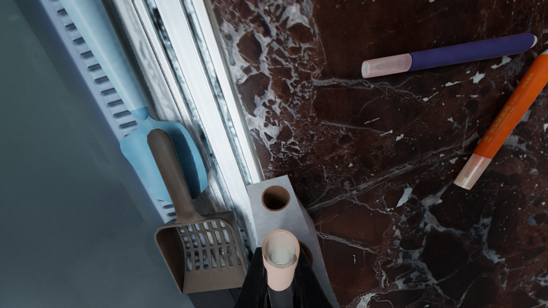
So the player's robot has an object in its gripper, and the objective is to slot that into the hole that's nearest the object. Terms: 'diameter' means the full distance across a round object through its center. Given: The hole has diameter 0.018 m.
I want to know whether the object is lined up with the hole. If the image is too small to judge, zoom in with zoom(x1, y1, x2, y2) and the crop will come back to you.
zoom(240, 198, 350, 308)
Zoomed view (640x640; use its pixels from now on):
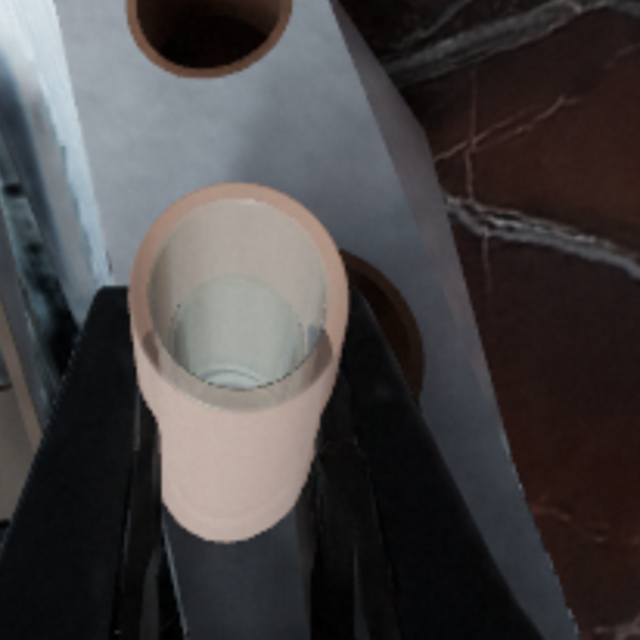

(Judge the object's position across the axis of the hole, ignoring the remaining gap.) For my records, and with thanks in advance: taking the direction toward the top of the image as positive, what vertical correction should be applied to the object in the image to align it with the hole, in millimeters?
+9.2 mm

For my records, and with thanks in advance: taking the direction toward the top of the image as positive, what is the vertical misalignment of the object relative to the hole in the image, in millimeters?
-9.2 mm

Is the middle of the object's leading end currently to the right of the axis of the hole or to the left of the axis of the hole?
left

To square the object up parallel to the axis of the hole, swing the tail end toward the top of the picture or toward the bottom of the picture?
down

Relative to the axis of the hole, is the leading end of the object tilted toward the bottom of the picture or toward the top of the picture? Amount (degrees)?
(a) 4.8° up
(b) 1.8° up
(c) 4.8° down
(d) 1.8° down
c

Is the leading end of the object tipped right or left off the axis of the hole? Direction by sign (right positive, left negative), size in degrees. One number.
-3.7

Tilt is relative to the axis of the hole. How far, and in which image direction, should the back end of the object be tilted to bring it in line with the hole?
3.7° to the left
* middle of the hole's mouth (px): (317,352)
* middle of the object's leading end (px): (230,444)
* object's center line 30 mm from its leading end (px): (237,320)
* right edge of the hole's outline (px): (410,350)
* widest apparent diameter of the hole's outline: 204 px
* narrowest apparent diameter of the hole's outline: 181 px
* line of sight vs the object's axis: 13.9°
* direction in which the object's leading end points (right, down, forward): [0.01, 0.72, 0.69]

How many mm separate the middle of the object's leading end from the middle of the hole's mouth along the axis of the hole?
Unclear from nearly end-on: probably 6 to 19 mm. A side view would help.
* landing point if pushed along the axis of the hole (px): (235,463)
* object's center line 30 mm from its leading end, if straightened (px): (208,361)
